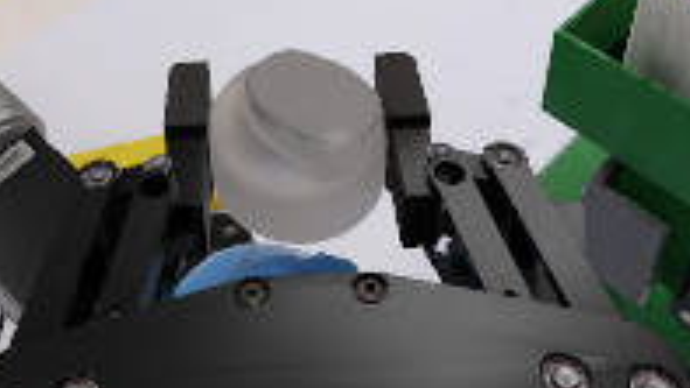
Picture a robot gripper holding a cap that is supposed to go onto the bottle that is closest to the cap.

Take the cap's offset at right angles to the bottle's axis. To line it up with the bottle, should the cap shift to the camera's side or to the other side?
the camera's side
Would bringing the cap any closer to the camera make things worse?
No
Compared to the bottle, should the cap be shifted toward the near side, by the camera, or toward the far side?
Toward the near side, 8 mm.
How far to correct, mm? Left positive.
-5 mm
